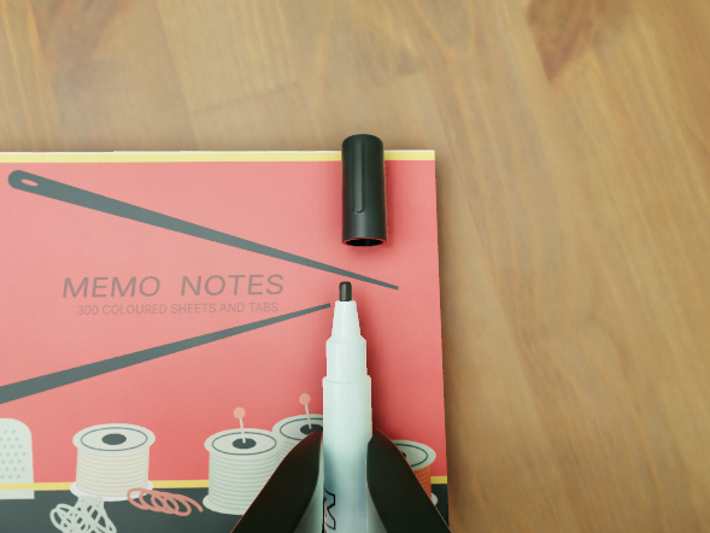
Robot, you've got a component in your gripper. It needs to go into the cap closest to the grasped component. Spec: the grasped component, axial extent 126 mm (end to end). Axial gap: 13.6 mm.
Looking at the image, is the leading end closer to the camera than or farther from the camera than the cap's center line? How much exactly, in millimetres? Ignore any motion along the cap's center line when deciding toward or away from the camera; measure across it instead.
8 mm closer

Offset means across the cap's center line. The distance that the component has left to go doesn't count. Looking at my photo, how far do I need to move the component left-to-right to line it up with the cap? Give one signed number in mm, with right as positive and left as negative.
+6 mm

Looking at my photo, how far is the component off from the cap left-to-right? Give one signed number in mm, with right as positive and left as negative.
-6 mm

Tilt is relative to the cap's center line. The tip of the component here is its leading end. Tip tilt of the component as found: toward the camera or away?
As found, the tip is tilted 6° toward the camera.

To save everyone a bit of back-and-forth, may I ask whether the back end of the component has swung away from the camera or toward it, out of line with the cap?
Away
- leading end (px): [345, 281]
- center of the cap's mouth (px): [364, 242]
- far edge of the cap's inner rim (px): [364, 246]
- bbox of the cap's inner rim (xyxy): [346, 238, 383, 246]
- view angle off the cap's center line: 79°
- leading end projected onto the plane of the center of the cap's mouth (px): [344, 237]
